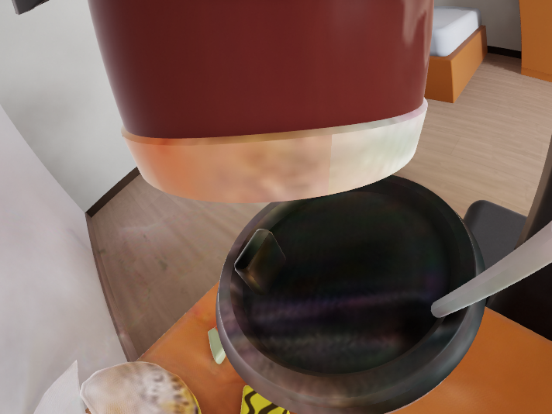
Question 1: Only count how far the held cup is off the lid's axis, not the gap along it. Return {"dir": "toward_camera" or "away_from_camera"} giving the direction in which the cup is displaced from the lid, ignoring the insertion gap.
{"dir": "away_from_camera"}
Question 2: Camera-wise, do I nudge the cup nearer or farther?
nearer
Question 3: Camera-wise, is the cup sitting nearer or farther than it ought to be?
farther
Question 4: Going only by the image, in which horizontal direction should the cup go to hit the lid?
Rightward
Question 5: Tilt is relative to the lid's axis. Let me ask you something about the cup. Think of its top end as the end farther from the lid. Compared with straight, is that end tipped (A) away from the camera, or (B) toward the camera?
A
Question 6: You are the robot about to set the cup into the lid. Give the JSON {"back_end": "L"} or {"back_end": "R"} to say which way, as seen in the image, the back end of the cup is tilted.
{"back_end": "R"}
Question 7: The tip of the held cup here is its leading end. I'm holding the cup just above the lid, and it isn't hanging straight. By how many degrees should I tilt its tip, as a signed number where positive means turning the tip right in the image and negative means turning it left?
16.1°
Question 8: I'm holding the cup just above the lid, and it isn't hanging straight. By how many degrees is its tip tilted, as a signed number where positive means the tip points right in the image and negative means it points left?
-16.1°
